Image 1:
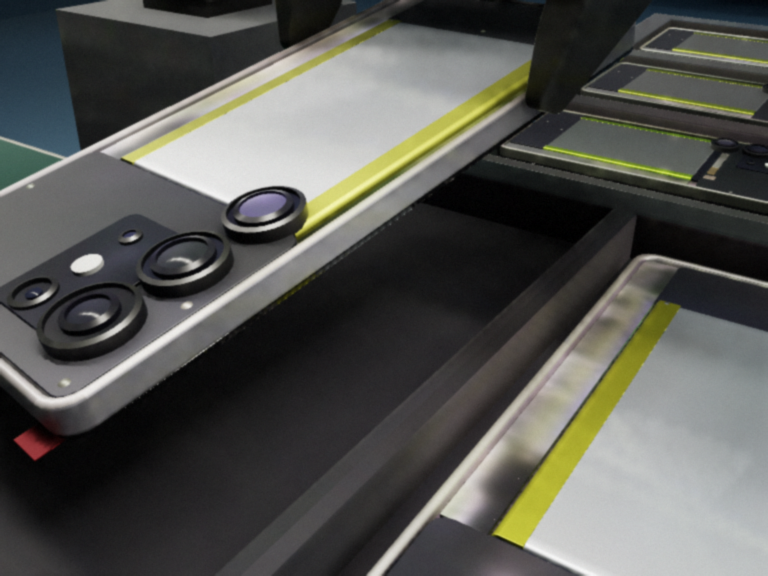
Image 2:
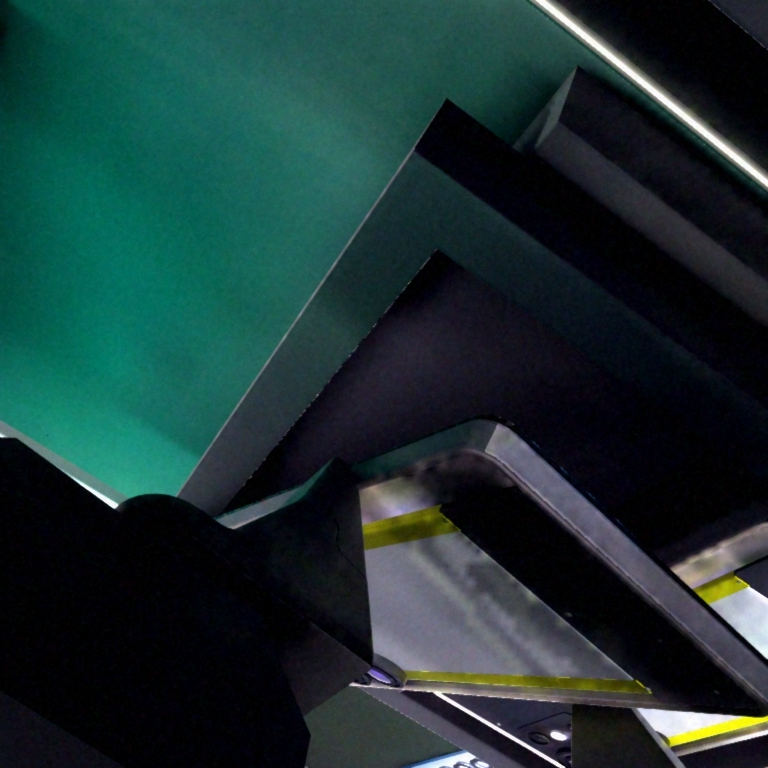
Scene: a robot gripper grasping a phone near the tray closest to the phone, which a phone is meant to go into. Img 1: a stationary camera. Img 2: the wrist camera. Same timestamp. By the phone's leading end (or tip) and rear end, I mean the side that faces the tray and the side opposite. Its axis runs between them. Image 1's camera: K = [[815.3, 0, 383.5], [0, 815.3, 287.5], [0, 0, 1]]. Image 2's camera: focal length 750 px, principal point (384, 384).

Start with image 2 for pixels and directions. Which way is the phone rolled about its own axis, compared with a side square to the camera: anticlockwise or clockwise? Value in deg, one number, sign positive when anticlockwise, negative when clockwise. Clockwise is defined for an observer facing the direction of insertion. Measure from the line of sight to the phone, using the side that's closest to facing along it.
-26
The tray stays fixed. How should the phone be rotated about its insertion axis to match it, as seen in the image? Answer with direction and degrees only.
counterclockwise 10 degrees
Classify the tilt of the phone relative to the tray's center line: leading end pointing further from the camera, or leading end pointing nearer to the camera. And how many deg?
Nearer, 10°
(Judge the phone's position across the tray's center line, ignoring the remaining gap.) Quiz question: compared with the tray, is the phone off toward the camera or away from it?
Toward it
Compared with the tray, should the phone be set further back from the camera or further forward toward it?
Further back
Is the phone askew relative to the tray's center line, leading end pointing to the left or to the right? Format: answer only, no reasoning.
Right
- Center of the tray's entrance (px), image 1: (281, 288)
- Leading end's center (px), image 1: (297, 157)
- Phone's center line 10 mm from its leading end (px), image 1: (288, 117)
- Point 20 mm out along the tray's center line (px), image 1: (276, 207)
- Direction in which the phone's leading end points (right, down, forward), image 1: [0.15, 0.79, 0.59]
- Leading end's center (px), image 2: (383, 586)
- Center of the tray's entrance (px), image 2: (402, 536)
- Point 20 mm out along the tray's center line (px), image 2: (381, 593)
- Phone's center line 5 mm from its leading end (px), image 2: (374, 603)
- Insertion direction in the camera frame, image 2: [0.31, -0.65, 0.69]
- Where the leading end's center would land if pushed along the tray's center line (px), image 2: (412, 508)
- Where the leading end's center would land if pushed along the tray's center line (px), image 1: (302, 260)
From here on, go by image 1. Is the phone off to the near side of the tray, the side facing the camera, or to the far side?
far
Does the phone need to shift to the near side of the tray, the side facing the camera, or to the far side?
near
